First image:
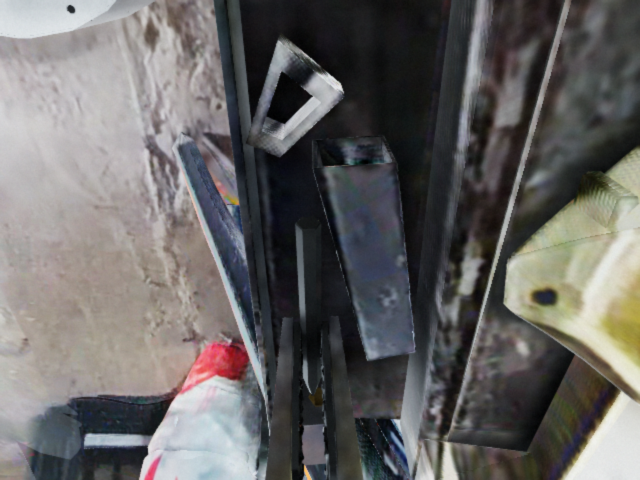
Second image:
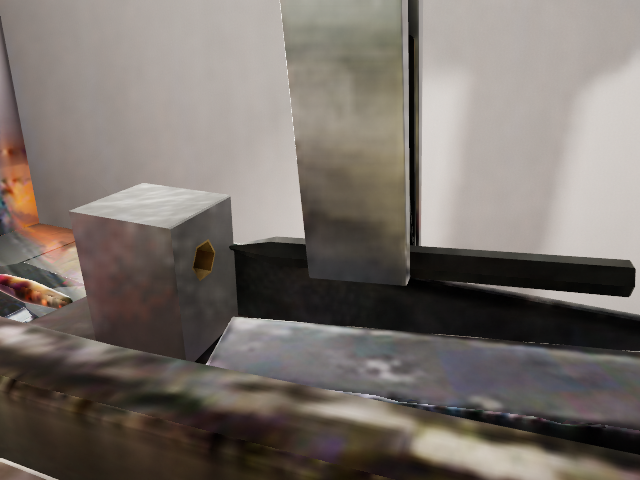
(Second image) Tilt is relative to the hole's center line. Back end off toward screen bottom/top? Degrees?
Toward screen top, 5.0°
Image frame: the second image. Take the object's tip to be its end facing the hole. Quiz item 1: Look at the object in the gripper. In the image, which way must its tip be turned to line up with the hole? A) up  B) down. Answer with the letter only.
A
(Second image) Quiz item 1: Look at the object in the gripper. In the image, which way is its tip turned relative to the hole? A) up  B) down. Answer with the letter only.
B
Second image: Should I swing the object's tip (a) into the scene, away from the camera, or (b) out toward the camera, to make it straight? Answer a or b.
b
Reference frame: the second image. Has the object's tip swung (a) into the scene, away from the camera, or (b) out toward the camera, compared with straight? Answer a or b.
a
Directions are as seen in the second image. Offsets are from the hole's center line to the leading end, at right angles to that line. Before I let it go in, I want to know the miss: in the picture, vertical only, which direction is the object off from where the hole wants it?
Up
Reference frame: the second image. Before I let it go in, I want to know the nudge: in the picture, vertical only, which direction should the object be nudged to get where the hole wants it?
Down
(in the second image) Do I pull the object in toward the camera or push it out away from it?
Pull it in toward the camera, 1.7 mm.
